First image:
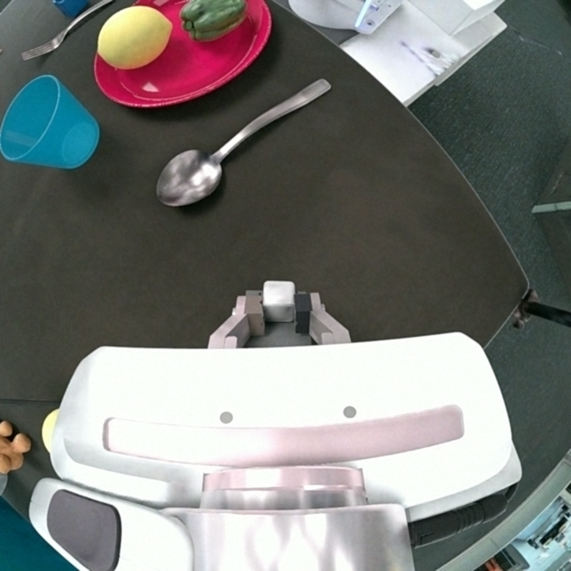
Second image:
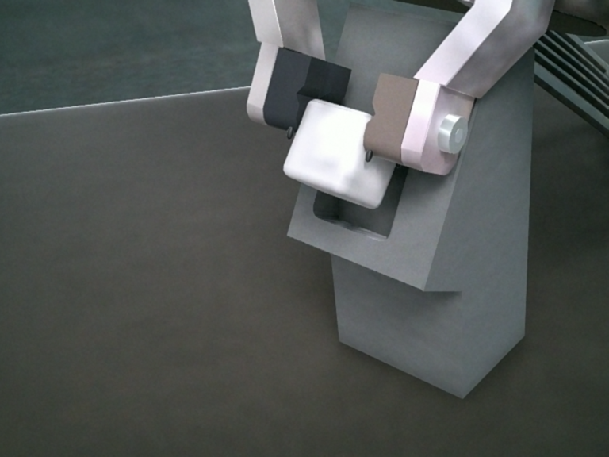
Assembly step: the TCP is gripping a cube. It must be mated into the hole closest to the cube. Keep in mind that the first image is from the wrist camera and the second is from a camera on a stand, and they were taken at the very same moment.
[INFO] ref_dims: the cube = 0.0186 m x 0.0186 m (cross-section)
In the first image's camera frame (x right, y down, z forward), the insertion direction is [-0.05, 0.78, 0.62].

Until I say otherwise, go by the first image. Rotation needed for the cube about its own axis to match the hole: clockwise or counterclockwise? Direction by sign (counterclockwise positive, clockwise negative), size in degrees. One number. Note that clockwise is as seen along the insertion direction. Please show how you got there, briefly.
Across its leading end, its midline runs from (264, 310) to (292, 311)
Matched to the hole, that would run from (264, 310) to (292, 310)
So it's rolled about 0°
Final answer: 0
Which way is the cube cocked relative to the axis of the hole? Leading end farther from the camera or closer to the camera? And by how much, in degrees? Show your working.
If it were straight, the cube would be seen about 46° from end-on
It's seen about 37° from end-on
Its back end leans 46 - 37 = 9° closer to the camera, so its leading end points farther from the camera
Final answer: Farther, 9°
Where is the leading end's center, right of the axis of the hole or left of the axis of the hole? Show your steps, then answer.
Leading end at (278, 310), hole at (281, 309)
Gap along the axis ≈ 3.2 mm
Pushed straight in, it lands at (278, 314)
Its miss has a component of 2.7 px left
Scale that way ≈ 1.55 px/mm
Offset = 2.7 / 1.55 = 1.7 mm
Final answer: Left
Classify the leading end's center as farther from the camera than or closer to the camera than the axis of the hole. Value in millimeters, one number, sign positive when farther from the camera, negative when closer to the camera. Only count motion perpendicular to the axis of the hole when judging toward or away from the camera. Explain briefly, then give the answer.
The first image: leading end at (278, 310), hole at (281, 309)
The second image: leading end at (364, 165), hole at (360, 182)
Let g be the gap along the axis, d the offset away from the first image's camera, and s the offset to the right in the first image
s ≈ -1.8 mm
In the first image it looks -0.8 mm out along the axis: 0.72 g + 0.69 d = -0.8
In the second image it looks -4.0 mm across the axis (down is positive): 0.98 d - 0.18 s = -4.0
Solving: g = 3.1 mm, d = -4.4 mm
Final answer: -4.4
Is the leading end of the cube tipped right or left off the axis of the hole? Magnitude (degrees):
Left, 1°
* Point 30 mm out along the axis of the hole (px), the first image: (283, 272)
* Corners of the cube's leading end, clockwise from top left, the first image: (264, 299), (292, 299), (292, 322), (263, 322)
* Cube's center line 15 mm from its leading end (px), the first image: (279, 295)
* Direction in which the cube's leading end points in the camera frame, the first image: [-0.05, 0.66, 0.75]
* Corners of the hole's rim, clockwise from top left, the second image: (335, 122), (415, 146), (387, 244), (310, 215)
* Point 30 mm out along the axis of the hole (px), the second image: (282, 169)
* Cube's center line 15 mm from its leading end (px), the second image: (330, 147)
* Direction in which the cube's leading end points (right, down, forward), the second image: [0.55, 0.21, 0.81]
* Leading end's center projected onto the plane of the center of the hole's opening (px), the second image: (372, 166)
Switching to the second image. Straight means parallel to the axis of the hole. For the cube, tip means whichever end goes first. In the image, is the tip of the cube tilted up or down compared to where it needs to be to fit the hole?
down
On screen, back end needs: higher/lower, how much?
Lower, 10°
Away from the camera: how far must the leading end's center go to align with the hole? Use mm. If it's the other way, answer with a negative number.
2.5
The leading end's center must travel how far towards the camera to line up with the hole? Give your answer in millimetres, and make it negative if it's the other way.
-2.5
